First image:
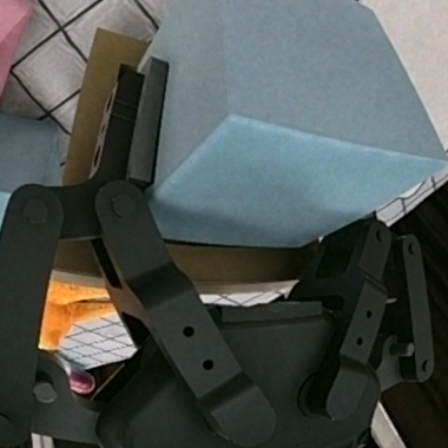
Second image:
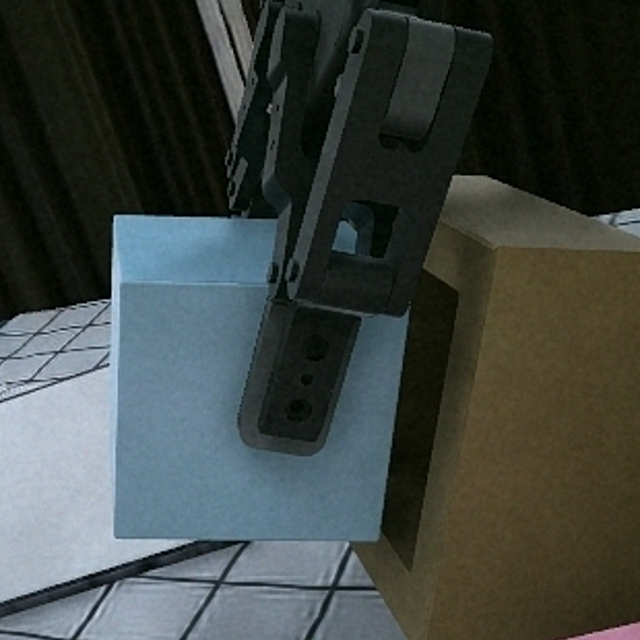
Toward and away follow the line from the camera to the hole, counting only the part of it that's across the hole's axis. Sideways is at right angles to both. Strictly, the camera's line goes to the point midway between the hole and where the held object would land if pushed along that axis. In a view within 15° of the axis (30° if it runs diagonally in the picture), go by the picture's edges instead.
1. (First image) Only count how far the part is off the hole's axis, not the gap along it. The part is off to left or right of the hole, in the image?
Right
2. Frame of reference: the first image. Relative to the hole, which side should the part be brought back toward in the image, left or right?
Left
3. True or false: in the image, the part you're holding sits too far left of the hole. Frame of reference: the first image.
False
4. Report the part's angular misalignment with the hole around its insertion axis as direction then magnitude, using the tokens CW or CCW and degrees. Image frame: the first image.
CW 2
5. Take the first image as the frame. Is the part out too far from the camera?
No
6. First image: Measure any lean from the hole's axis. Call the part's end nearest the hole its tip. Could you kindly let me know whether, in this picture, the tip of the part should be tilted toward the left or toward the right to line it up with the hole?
The tip should be tilted toward the right.
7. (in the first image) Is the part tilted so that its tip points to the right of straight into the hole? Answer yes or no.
no
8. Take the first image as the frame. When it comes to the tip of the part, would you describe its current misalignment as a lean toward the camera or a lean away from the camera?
Toward
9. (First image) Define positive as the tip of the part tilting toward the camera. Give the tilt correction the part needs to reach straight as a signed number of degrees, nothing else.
-4
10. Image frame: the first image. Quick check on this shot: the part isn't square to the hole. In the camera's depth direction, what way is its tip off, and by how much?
Toward the camera, 4°
